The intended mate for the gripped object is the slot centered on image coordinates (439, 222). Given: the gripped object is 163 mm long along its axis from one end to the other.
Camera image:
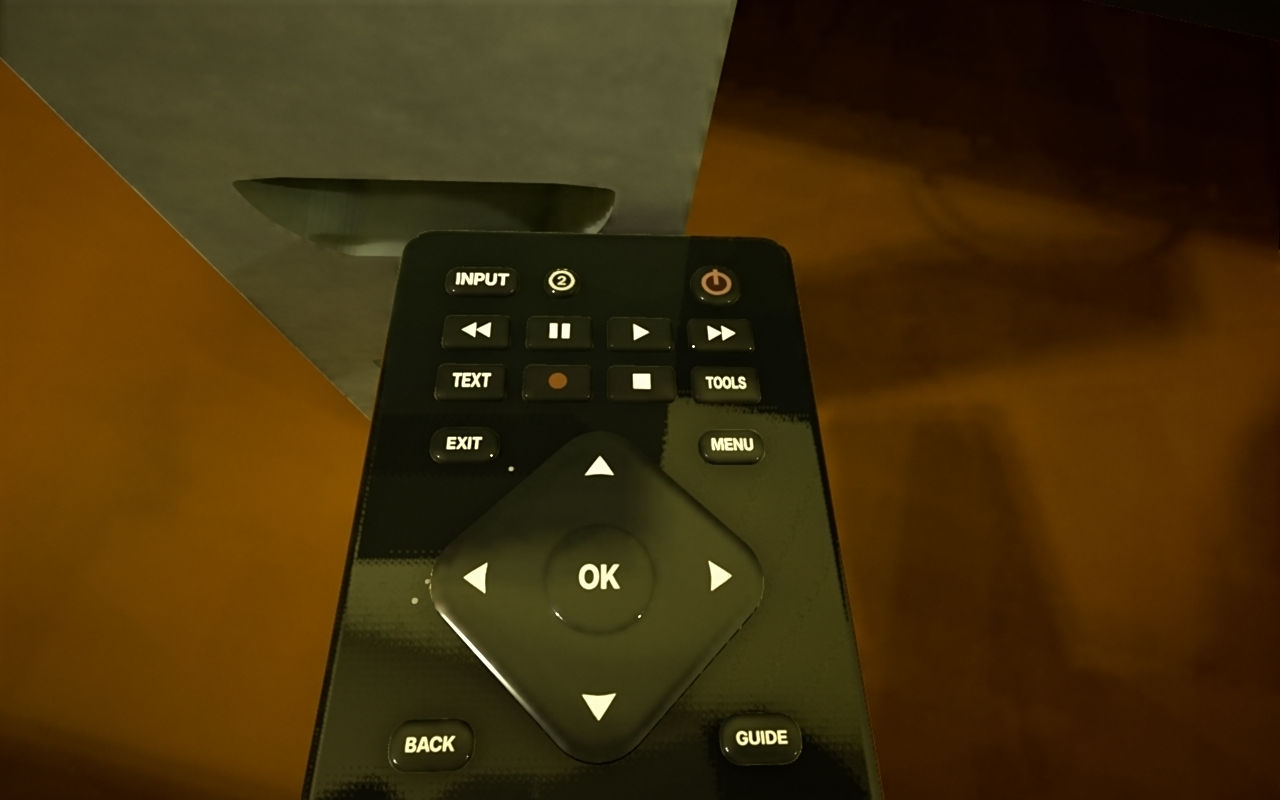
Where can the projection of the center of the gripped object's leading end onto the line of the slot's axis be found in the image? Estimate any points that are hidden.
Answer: (434,282)
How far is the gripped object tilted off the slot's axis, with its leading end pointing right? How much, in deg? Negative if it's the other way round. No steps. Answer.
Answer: 2
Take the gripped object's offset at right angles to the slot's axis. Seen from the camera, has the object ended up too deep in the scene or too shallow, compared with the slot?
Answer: Too shallow
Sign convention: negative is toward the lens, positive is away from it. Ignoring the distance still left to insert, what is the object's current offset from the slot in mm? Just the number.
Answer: -6.4
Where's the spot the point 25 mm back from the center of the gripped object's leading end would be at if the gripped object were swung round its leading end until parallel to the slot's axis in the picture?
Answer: (599,430)
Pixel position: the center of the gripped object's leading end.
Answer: (599,274)
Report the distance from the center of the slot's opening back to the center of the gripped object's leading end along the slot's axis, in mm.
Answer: 10.8 mm
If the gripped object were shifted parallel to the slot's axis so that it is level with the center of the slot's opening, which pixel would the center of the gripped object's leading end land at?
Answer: (599,213)
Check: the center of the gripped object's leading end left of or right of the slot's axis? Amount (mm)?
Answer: right, 25.3 mm
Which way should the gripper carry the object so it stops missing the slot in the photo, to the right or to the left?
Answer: It should carry it to the left.
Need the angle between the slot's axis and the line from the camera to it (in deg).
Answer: 59°
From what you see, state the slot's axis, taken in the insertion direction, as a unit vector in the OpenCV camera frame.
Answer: [-0.02, -0.95, 0.31]
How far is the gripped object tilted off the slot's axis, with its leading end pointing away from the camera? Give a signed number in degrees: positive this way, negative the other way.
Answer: 12
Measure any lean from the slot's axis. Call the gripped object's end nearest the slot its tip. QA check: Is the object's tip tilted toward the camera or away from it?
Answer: The tip is tilted 12° away from the camera.
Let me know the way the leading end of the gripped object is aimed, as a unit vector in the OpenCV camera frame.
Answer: [-0.02, -0.86, 0.51]
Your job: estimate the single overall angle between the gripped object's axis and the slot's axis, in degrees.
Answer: 13°
